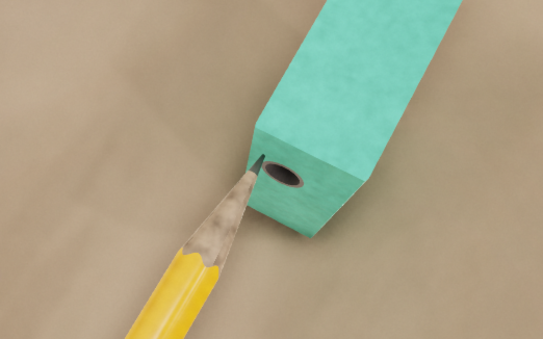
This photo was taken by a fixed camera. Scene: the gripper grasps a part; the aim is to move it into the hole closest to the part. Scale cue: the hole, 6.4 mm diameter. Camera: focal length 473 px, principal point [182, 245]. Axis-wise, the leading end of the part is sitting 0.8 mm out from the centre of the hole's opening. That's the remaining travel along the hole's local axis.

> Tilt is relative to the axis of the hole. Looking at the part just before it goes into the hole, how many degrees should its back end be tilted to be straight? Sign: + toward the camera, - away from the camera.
-3.3°
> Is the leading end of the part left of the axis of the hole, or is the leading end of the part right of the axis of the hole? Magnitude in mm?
left, 4.1 mm
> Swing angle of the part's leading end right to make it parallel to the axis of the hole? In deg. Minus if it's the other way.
-1.0
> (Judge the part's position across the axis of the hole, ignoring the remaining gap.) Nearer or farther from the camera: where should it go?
farther
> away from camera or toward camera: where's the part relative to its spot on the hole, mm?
toward camera, 5.9 mm
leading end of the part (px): [264, 154]
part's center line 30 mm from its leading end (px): [163, 322]
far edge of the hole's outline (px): [278, 180]
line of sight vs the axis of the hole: 68.5°
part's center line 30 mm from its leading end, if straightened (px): [167, 324]
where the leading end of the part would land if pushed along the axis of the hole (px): [266, 150]
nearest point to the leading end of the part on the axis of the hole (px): [279, 178]
